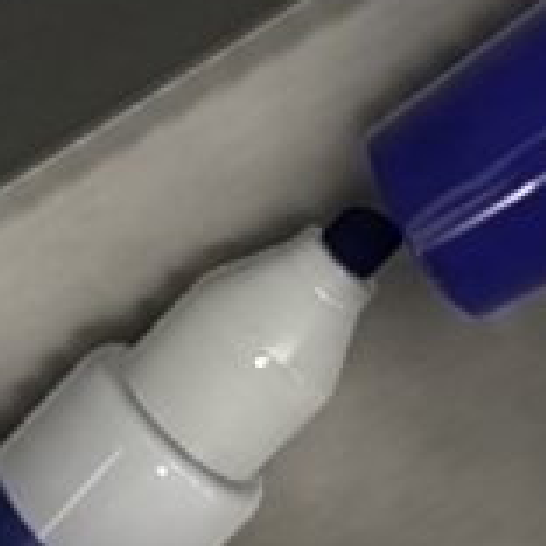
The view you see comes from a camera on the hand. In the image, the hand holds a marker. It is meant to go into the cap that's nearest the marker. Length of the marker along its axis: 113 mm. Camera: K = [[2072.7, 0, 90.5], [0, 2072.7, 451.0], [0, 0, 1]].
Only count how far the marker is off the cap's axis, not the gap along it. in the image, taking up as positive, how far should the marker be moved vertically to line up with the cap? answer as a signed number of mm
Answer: -1.8 mm
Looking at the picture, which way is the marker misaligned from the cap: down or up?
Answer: Up
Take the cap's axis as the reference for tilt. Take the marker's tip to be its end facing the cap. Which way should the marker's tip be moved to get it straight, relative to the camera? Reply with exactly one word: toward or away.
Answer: toward
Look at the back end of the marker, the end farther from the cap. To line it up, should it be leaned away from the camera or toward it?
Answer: Away
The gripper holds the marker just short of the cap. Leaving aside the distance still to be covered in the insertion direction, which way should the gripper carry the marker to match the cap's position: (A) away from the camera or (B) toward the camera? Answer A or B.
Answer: B
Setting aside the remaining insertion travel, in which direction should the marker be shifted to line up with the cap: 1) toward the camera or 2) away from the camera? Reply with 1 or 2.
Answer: 1
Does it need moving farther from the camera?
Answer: No.
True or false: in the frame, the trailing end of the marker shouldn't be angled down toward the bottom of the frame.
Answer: True
